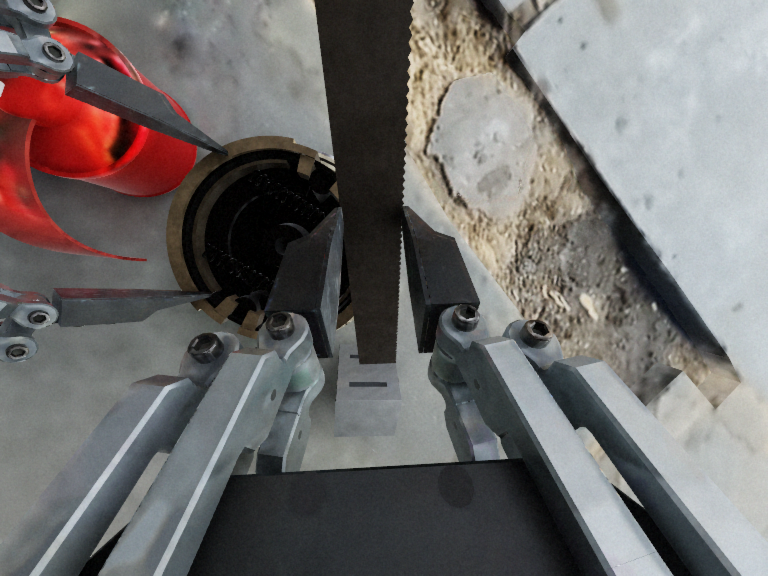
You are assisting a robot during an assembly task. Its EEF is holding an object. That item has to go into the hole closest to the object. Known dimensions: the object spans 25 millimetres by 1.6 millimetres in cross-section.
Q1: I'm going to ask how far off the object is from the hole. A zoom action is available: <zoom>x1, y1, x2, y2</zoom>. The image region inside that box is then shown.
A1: <zoom>270, 270, 440, 440</zoom>
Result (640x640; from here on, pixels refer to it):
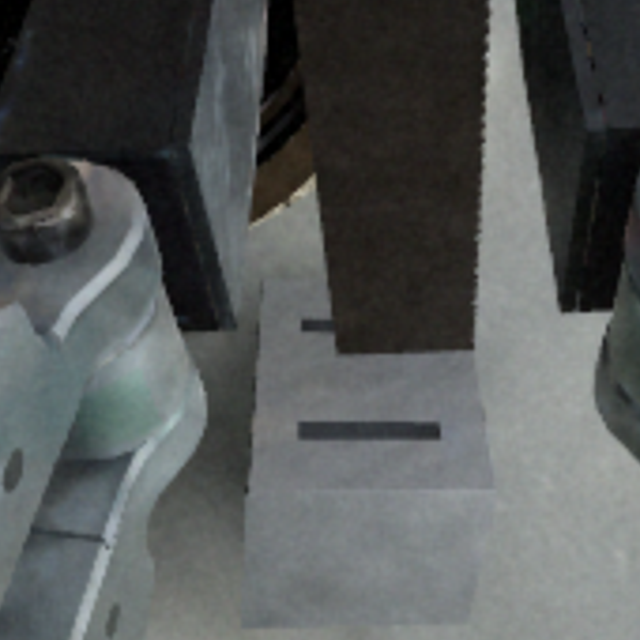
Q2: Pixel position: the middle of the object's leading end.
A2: (405, 349)
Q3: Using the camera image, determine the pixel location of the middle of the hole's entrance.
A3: (370, 430)
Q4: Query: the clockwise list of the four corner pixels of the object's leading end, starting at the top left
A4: (337, 347), (474, 343), (474, 350), (336, 355)
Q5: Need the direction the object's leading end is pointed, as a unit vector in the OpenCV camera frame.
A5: [0.00, 0.73, 0.69]
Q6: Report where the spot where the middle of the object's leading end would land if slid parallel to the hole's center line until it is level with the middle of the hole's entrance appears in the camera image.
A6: (392, 437)
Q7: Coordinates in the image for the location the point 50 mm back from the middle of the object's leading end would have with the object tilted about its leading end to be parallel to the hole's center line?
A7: (439, 122)
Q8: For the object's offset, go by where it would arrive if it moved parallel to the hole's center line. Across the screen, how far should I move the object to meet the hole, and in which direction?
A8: 4.6 mm to the left
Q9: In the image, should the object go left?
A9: Yes
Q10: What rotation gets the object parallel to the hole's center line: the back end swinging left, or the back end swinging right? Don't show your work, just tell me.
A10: right
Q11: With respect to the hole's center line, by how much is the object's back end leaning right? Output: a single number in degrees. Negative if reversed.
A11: -6
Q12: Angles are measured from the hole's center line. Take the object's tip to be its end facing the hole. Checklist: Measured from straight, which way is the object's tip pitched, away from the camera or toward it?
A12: The tip is pitched 13° away from the camera.
